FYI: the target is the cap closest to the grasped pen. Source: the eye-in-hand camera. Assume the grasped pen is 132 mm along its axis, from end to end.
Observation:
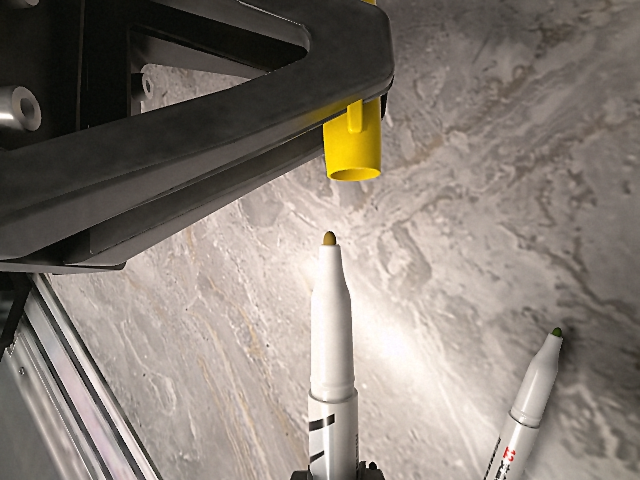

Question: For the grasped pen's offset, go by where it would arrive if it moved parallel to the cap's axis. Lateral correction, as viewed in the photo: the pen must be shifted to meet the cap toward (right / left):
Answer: Right
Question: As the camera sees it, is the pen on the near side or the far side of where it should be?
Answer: the near side
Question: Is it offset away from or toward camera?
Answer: Toward
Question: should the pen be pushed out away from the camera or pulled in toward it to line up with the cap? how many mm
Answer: pushed out away from the camera, 3.1 mm
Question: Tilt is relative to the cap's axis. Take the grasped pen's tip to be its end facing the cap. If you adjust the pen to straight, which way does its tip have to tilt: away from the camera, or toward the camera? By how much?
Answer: Away from the camera, 11 degrees
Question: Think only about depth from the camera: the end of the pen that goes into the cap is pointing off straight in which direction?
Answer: Toward the camera
